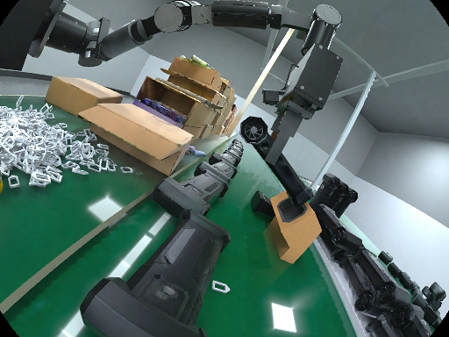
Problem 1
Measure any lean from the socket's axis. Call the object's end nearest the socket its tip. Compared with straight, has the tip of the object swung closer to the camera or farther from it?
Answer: closer
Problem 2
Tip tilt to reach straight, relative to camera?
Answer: 2.7° away from the camera.
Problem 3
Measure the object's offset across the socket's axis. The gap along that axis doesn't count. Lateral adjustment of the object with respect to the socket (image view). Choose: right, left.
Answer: Left
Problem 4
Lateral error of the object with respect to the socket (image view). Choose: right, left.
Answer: Right
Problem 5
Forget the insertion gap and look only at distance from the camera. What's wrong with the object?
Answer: Too far from the camera.
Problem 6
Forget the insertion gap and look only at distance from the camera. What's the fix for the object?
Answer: Move it toward the camera.
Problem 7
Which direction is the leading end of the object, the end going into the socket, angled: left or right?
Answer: right
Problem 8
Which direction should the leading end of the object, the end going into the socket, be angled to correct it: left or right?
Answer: left
